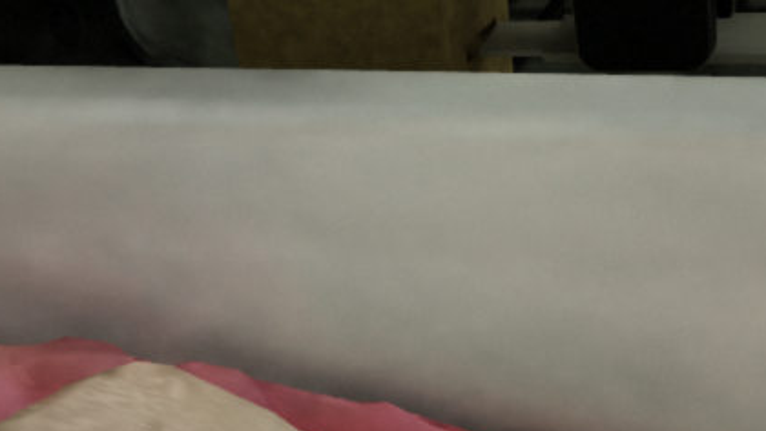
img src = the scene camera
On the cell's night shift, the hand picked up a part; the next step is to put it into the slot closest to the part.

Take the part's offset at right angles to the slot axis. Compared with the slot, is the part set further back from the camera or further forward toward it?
Further forward

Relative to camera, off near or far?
Near

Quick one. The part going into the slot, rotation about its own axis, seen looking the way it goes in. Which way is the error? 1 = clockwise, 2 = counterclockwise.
2

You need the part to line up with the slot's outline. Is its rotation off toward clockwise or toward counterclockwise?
It's off toward counterclockwise.

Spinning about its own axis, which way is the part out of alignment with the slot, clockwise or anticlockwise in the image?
It's out anticlockwise.
